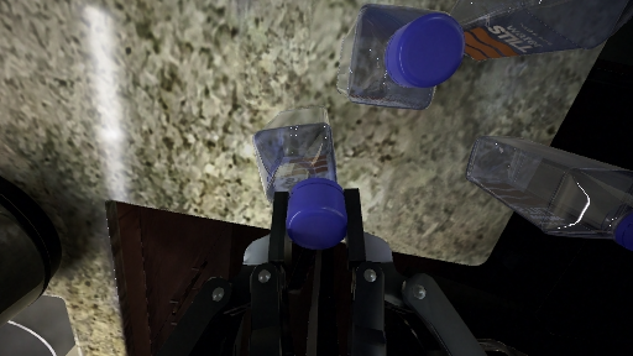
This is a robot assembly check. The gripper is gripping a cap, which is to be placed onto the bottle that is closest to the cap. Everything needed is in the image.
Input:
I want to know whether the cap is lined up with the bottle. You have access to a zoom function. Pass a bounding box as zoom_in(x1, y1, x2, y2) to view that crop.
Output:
zoom_in(250, 130, 400, 280)
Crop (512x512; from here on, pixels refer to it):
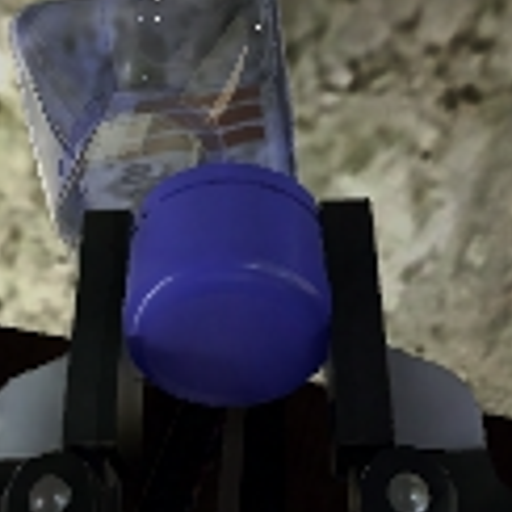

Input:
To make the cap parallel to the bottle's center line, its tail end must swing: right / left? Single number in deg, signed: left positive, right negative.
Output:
3

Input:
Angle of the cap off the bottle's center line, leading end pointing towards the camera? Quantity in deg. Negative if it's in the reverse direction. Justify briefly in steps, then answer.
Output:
Leading end at (229, 239)
20 mm back along its center line: (229, 334)
If it were straight, that would be at (228, 304)
The difference has a component of 32.3 px away from the camera
At about 6.11 px/mm, that's 32.3 / 6.11 = 5.3 mm
Its tail end leans asin(5.3 / 20) = 15° that way, so its leading end points towards the camera
Answer: 15
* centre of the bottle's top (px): (131, 222)
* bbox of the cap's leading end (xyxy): [132, 161, 327, 307]
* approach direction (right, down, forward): [0.01, -0.37, 0.93]
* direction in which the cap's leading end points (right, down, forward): [0.00, -0.60, 0.80]
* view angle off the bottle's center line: 27°
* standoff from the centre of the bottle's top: 4.8 mm
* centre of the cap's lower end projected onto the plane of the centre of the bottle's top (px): (229, 226)
